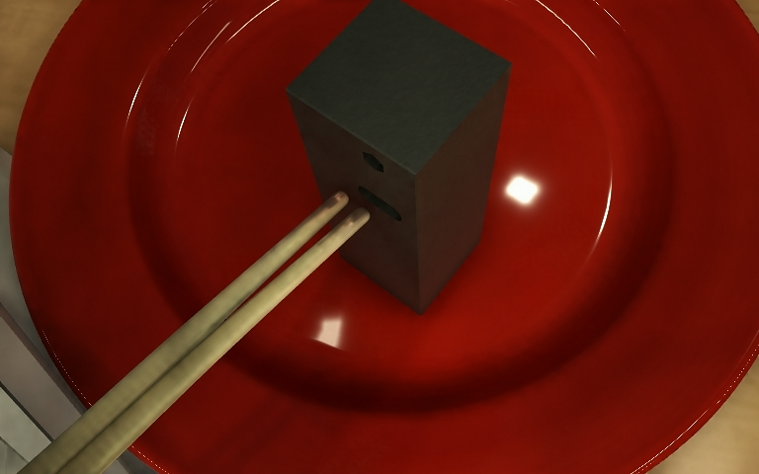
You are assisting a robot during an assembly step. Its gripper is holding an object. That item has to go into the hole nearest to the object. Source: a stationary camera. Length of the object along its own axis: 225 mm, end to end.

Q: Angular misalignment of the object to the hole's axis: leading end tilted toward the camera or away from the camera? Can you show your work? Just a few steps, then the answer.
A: If it were straight, the object would be seen about 73° from end-on
It's seen about 67° from end-on
Its tail end leans 73 - 67 = 6° toward the camera, so its leading end points away from the camera
=> away
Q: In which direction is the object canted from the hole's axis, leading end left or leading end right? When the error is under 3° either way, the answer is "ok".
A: right
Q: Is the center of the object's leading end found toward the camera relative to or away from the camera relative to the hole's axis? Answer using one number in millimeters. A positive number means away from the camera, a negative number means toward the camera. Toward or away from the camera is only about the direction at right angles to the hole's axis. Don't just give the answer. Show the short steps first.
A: Leading end at (355, 203), hole at (379, 203)
Gap along the axis ≈ 3.0 mm
Pushed straight in, it lands at (363, 194)
Its miss has a component of 3.7 px away from the camera
Scale that way ≈ 1.3 px/mm
Offset = 3.7 / 1.3 = 2.8 mm
=> 2.8
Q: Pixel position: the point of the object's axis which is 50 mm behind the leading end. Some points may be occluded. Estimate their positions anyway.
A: (192, 350)
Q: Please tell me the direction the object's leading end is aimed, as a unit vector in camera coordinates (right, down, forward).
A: [0.67, -0.64, 0.39]
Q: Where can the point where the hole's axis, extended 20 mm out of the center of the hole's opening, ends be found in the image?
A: (324, 266)
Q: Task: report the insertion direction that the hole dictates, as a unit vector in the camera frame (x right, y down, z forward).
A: [0.62, -0.73, 0.28]
